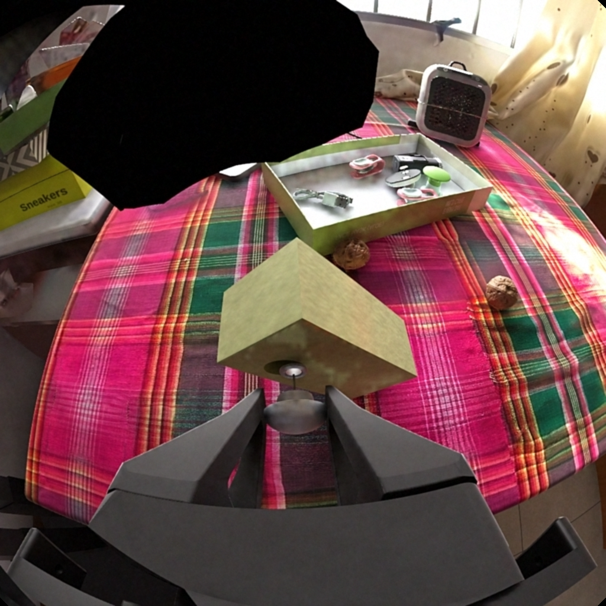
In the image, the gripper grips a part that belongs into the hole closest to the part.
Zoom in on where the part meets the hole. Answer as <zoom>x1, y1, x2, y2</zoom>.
<zoom>220, 310, 360, 450</zoom>
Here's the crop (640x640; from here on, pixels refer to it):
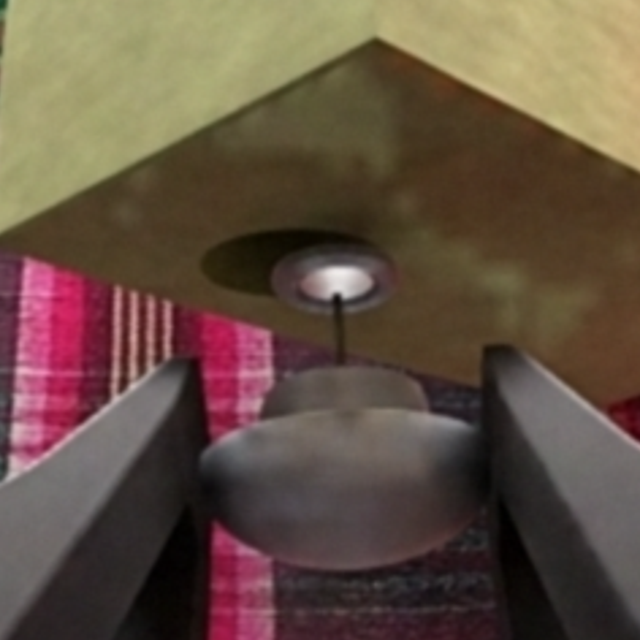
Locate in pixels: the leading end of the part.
(335, 263)
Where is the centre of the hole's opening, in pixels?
(292, 265)
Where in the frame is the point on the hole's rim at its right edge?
(386, 261)
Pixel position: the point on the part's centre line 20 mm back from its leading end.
(346, 455)
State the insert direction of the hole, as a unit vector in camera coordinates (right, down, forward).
[-0.06, -0.82, 0.56]
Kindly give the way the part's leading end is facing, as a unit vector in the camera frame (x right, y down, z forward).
[-0.06, -0.78, 0.63]
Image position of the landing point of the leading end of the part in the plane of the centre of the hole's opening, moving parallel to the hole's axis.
(334, 239)
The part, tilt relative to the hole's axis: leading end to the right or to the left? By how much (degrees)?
0 degrees
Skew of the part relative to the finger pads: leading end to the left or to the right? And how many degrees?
1 degree left
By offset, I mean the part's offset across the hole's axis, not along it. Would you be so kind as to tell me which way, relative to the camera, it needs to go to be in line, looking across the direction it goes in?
Away from the camera
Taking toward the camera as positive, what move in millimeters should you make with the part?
-6.6 mm
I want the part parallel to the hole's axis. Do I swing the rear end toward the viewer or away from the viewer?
Away
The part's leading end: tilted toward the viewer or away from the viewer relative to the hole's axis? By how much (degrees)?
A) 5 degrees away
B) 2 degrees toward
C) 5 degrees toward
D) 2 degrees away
A
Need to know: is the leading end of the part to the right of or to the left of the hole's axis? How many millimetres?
4.3 mm right
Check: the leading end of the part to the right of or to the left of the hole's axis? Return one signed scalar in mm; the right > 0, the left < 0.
4.3
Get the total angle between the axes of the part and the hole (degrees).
5
